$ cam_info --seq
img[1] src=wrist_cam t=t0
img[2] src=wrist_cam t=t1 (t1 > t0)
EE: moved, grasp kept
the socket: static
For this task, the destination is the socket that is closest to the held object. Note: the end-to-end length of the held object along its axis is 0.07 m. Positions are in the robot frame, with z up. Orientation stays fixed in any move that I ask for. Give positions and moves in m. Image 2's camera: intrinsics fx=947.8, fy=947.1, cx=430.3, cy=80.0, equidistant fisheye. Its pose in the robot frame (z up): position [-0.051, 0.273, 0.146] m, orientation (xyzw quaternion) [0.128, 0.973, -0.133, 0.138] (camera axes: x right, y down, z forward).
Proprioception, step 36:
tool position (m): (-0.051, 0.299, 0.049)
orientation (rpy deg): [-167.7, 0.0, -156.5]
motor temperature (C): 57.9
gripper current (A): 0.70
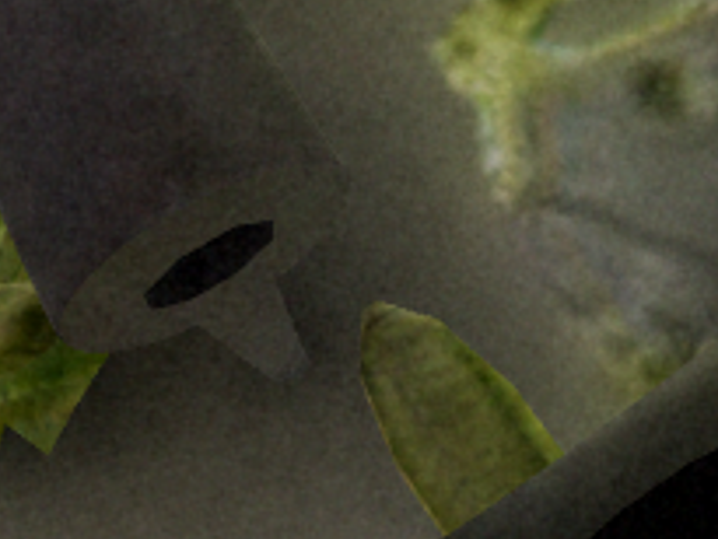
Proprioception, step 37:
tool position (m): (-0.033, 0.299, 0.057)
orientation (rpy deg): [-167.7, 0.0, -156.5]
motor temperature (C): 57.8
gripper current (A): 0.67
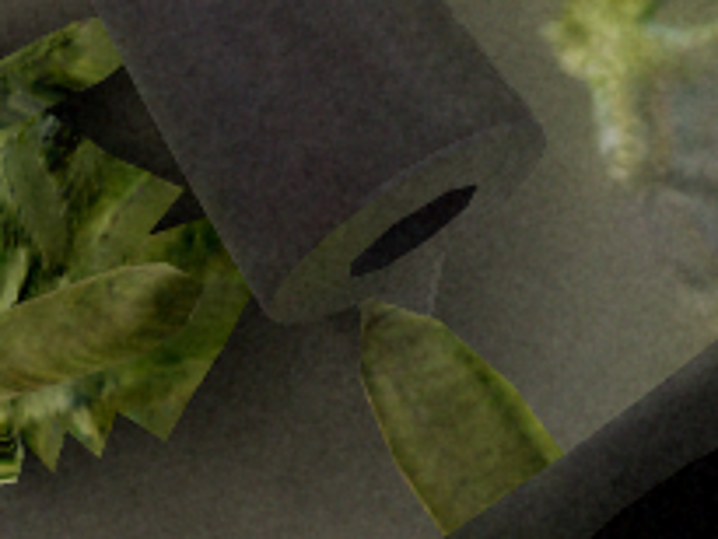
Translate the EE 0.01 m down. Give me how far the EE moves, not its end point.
(0.000, 0.000, -0.010)

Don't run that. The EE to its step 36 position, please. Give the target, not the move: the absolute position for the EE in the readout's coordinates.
(-0.051, 0.299, 0.049)

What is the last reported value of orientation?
[-167.7, 0.0, -156.5]
